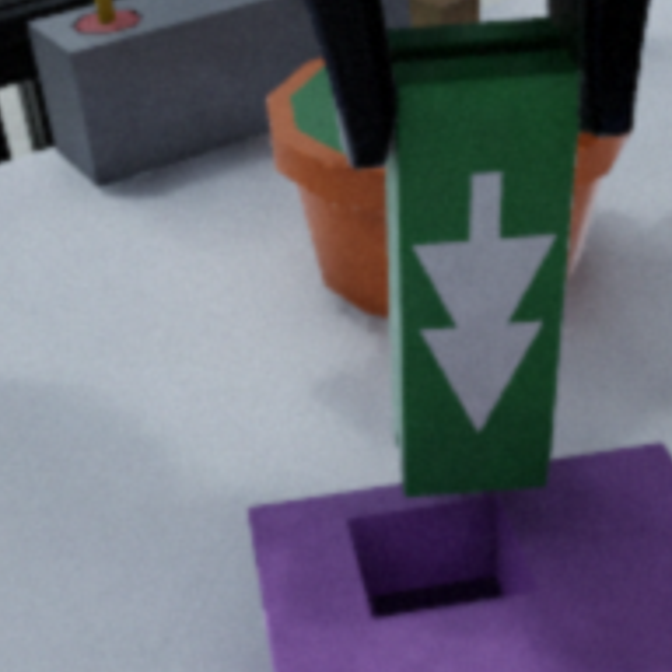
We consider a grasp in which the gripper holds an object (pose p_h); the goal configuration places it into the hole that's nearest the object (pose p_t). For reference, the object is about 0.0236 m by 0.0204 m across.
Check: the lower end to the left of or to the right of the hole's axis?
Right
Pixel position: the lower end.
(467, 456)
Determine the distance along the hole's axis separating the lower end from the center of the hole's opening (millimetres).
6.5
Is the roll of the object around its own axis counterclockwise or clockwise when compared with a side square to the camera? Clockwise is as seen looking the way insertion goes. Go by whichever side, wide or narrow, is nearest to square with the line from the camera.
Counterclockwise
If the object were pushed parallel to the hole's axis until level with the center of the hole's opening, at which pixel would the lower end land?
(467, 484)
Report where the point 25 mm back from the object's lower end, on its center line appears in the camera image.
(470, 332)
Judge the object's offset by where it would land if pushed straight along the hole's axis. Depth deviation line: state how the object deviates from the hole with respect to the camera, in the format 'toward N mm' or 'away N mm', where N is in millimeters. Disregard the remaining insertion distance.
away 17.1 mm
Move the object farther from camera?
No
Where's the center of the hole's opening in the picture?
(438, 553)
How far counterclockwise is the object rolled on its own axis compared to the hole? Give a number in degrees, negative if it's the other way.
-6.3
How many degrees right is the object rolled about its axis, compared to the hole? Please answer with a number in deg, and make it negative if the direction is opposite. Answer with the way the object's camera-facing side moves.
-6.3
